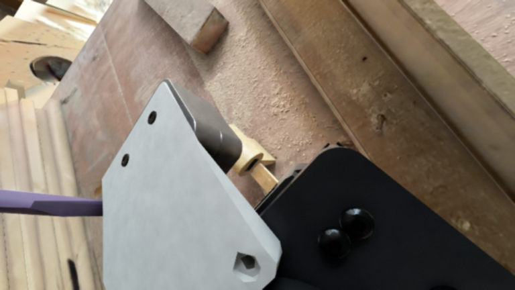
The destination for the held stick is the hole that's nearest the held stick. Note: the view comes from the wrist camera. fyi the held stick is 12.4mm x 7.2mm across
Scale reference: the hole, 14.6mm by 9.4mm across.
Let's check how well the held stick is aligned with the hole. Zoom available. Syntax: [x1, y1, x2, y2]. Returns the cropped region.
[210, 120, 310, 220]
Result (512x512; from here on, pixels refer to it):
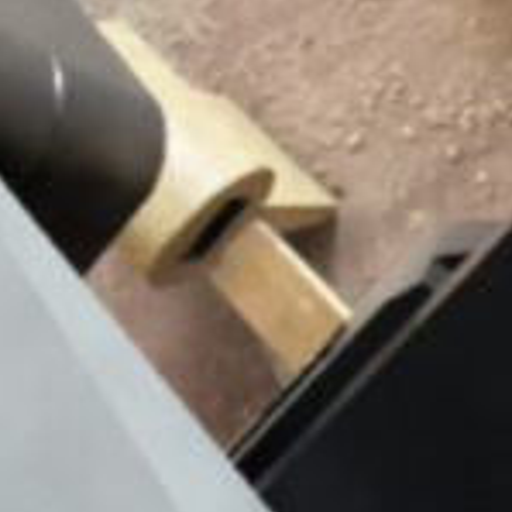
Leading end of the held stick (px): (232, 245)
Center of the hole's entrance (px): (214, 229)
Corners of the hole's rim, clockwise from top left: (229, 198), (252, 197), (201, 258), (175, 263)
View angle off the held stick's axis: 74.9°
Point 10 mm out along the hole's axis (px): (255, 272)
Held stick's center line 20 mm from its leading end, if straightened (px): (317, 335)
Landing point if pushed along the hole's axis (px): (213, 226)
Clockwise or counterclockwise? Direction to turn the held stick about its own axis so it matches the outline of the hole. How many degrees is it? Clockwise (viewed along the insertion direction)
Counterclockwise, 8.0°
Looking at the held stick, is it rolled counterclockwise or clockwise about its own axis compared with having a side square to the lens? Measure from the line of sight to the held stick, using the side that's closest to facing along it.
Counterclockwise
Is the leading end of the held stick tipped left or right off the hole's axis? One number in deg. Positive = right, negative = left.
0.1
